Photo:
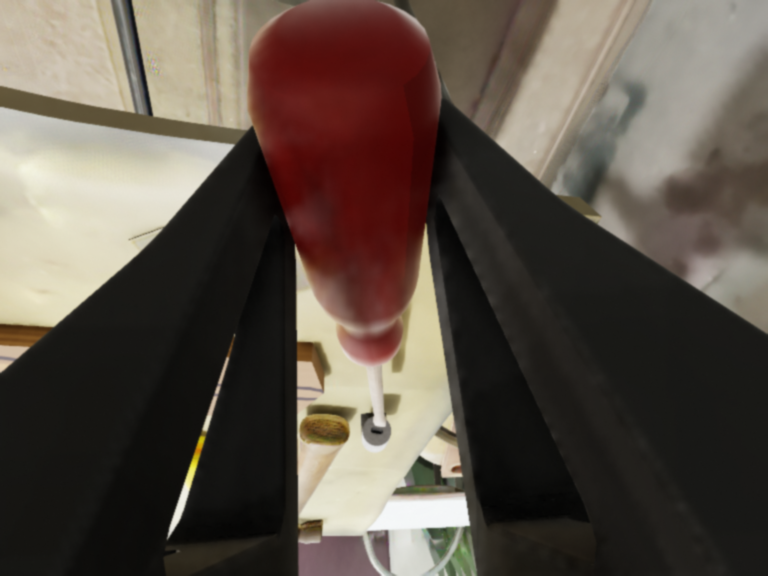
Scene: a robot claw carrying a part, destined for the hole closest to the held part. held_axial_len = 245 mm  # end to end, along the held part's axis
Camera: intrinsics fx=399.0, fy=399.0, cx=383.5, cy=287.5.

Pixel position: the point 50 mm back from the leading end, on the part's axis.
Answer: (378, 408)
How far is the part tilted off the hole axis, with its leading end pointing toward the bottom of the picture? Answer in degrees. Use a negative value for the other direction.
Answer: -1
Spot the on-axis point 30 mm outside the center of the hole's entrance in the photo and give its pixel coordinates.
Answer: (379, 421)
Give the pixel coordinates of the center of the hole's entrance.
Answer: (376, 430)
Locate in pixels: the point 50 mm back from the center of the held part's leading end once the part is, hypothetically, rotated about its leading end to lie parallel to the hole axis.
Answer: (385, 406)
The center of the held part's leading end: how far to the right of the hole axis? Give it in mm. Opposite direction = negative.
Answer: 1
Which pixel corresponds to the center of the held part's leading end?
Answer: (380, 425)
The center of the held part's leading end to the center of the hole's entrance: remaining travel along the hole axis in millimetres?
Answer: Hard to tell when looking along the axis: roughly 6 to 37 mm. A side view would help.
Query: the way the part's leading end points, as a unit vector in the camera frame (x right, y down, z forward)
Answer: [0.01, 0.48, 0.87]
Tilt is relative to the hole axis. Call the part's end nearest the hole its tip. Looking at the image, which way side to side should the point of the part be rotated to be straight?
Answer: Left
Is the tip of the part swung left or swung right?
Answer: It's swung right.
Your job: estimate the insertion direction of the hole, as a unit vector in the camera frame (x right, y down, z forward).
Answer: [-0.07, 0.50, 0.86]
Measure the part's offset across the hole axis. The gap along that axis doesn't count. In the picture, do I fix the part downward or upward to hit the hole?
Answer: Fix it upward in the picture.
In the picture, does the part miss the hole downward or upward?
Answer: It misses downward in the picture.
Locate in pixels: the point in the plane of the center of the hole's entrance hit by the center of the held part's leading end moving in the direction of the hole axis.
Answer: (377, 434)
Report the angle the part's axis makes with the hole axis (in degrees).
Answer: 4°
